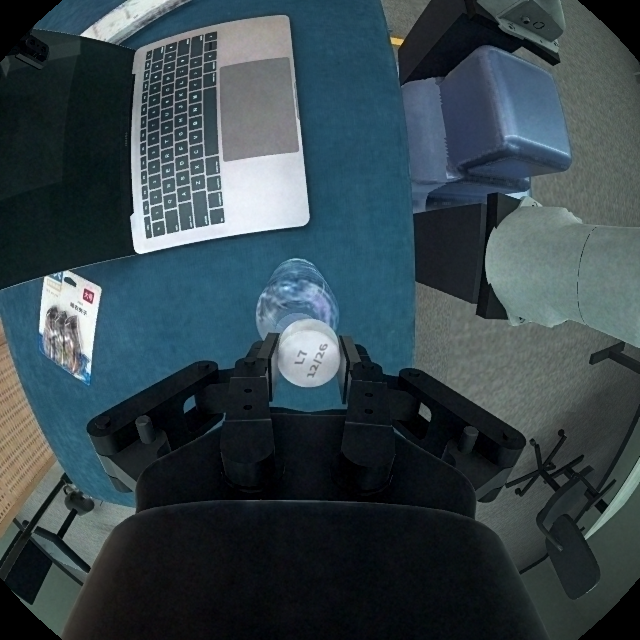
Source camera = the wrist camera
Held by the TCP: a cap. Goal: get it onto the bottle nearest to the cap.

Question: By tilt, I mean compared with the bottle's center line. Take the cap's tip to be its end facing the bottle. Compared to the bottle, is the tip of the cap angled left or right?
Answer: Right.

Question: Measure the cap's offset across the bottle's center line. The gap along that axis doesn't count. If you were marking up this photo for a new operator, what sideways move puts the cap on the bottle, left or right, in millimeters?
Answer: Left, 5 mm

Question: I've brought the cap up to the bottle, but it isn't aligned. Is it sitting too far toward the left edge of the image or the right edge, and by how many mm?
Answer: The right edge, 5 mm

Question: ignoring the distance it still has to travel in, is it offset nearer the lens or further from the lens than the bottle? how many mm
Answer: further from the lens, 5 mm

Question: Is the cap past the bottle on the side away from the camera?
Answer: Yes
